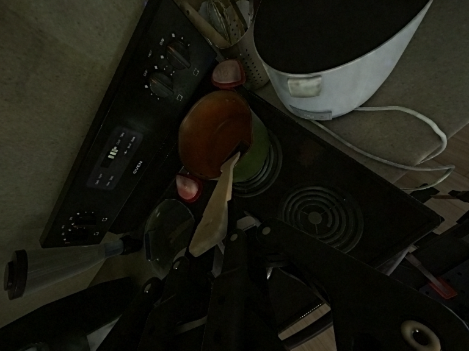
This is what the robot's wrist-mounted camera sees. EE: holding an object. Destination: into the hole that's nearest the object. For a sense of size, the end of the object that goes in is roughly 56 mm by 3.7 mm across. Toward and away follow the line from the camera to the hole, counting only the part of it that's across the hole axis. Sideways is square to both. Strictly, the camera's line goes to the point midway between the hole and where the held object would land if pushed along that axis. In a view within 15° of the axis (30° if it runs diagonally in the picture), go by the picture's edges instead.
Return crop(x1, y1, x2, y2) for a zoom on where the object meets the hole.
crop(170, 110, 270, 210)
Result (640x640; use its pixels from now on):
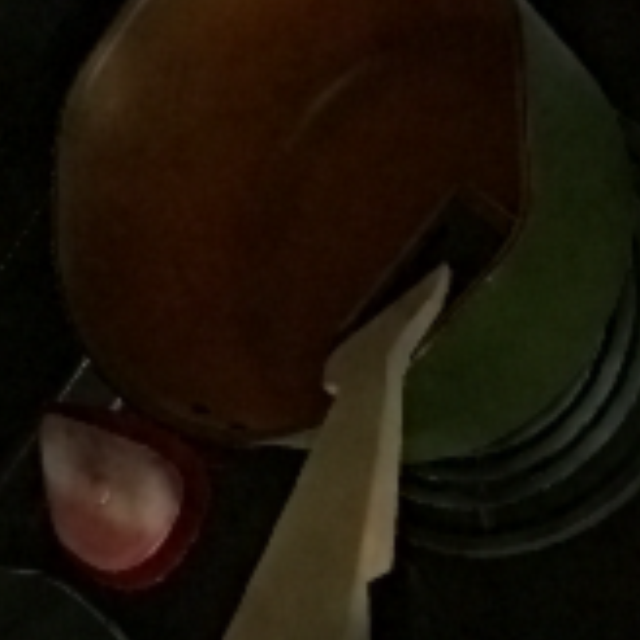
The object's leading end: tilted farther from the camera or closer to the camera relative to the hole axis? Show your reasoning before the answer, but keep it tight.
If it were straight, the object would be seen about 20° from end-on
It's seen about 10° from end-on
Its rear end leans 20 - 10 = 10° closer to the camera, so its leading end points farther from the camera
So: Farther
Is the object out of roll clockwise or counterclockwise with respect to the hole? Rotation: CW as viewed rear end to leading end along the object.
Clockwise
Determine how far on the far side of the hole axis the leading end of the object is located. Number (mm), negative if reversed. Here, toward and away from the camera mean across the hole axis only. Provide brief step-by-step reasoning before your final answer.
Leading end at x=391, y=307, hole at x=403, y=280
Gap along the axis ≈ 21.1 mm
Pushed straight in, it lands at x=398, y=290
Its miss has a component of 10.7 px farther from the camera
Scale that way ≈ 2.34 px/mm
Offset = 10.7 / 2.34 = 4.6 mm
So: +4.6
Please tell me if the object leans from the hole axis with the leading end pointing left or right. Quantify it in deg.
Left, 1°
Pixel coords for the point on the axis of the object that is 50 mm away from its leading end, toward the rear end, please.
x=384, y=332
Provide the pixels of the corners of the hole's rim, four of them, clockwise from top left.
x=442, y=224, x=450, y=231, x=366, y=334, x=357, y=327
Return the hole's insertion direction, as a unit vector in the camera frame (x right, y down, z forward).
[0.11, -0.43, 0.90]
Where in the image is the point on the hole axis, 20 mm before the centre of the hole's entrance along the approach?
x=397, y=296
